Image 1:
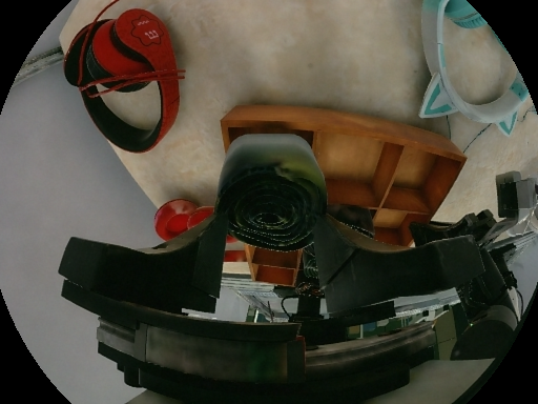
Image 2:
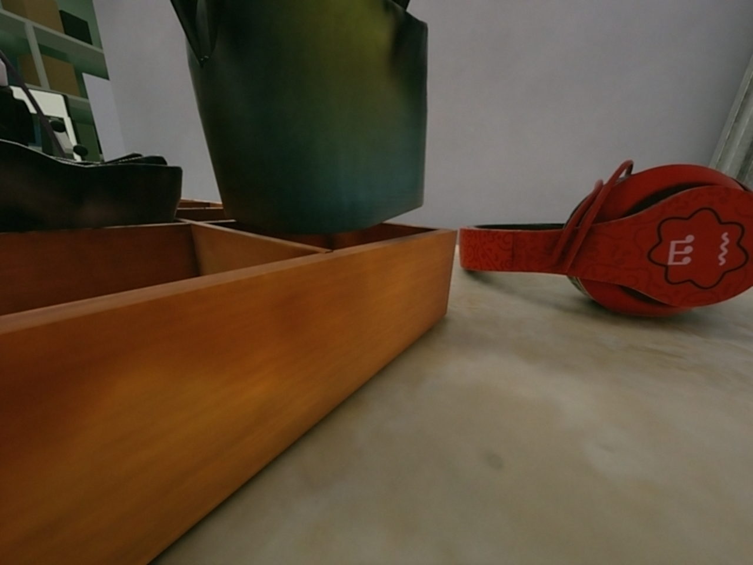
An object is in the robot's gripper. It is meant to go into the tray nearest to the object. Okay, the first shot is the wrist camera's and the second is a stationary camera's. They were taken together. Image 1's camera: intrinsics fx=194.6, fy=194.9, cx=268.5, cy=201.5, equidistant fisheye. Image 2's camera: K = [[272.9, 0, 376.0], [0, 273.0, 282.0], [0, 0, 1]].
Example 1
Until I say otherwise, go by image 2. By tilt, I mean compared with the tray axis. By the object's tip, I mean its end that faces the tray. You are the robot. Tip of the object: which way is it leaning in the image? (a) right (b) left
a

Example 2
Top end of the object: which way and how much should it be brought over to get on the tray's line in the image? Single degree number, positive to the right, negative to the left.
5°

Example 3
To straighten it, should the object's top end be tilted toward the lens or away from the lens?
Away from the lens, 8 degrees.

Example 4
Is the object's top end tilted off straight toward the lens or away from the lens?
Toward the lens, 8 degrees.

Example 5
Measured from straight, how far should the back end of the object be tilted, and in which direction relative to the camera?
8°, away from the camera
